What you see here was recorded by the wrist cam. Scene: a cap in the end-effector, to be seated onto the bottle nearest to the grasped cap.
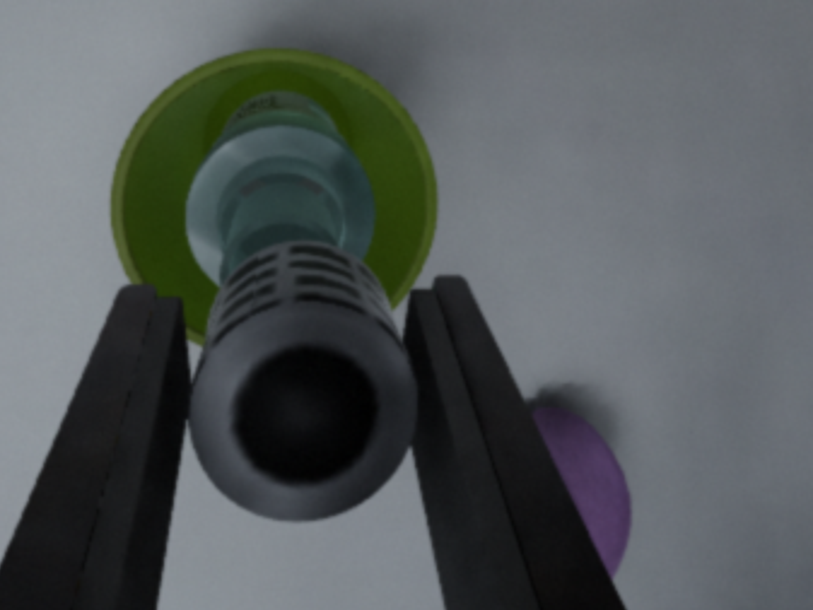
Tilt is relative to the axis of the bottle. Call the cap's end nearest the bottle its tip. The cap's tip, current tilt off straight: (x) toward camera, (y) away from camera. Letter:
y
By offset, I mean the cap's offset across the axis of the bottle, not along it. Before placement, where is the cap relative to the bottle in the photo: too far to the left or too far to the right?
It's too far to the right.
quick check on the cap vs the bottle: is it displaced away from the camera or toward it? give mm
away from the camera, 5.9 mm
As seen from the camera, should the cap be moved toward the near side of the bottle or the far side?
near
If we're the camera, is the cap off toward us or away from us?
away from us
